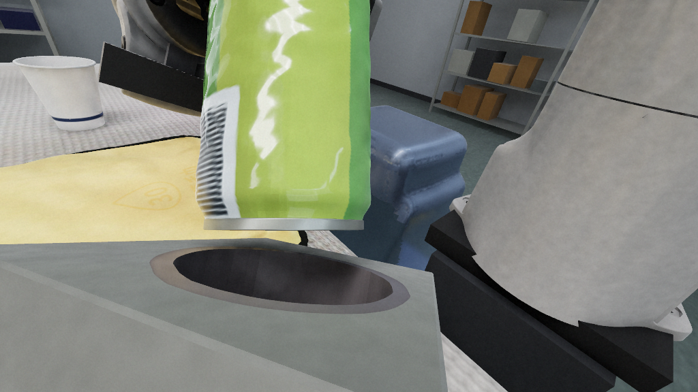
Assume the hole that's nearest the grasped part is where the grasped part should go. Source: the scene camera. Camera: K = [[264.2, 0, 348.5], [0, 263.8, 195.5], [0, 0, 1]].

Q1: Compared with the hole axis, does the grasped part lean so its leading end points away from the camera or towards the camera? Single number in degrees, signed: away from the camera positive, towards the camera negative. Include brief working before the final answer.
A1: If it were straight, the grasped part would be seen about 86° from end-on
It's seen about 89° from end-on
Its rear end leans 89 - 86 = 3° away from the camera, so its leading end points towards the camera
=> -3
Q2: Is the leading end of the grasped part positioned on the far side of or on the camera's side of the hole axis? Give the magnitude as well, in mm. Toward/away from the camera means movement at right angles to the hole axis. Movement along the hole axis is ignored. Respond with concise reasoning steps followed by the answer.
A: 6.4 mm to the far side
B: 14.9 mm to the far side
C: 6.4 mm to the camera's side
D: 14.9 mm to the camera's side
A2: Leading end at (288, 229), hole at (292, 268)
Gap along the axis ≈ 9.9 mm
Pushed straight in, it lands at (283, 258)
Its miss has a component of 9.1 px away from the camera
Scale that way ≈ 0.61 px/mm
Offset = 9.1 / 0.61 = 14.9 mm
=> B
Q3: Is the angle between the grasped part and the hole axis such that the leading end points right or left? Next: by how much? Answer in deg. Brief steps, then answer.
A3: Leading end at (288, 229)
50 mm back along its center line: (292, 92)
If it were straight, that would be at (314, 92)
The difference has a component of 21.9 px left
At about 2.82 px/mm, that's 21.9 / 2.82 = 7.8 mm
Its rear end leans asin(7.8 / 50) = 9° that way, so its leading end points right
=> 9° right
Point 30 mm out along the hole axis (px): (310, 168)
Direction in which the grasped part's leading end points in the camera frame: [0.00, 0.99, -0.12]
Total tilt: 9°
